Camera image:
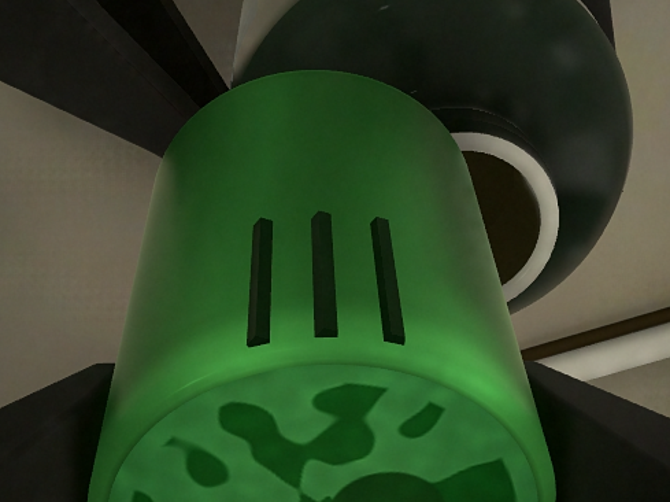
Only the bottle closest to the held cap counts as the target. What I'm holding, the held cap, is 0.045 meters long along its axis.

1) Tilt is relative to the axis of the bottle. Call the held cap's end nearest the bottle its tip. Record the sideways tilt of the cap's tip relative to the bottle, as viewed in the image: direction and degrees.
Right, 2°

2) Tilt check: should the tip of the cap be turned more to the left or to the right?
left

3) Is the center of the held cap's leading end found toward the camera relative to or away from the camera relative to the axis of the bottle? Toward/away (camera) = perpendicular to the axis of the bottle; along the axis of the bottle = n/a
Toward

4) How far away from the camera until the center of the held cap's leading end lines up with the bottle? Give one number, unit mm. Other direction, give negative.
9.9

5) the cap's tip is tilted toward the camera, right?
yes

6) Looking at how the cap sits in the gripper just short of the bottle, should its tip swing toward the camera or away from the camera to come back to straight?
Its tip should swing 8° away from the camera.
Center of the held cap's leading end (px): (313, 213)
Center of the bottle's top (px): (460, 230)
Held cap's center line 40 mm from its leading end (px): (323, 479)
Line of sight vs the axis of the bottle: 27°
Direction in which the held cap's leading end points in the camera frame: [-0.06, -0.51, 0.86]
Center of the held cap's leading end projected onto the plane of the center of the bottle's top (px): (312, 188)
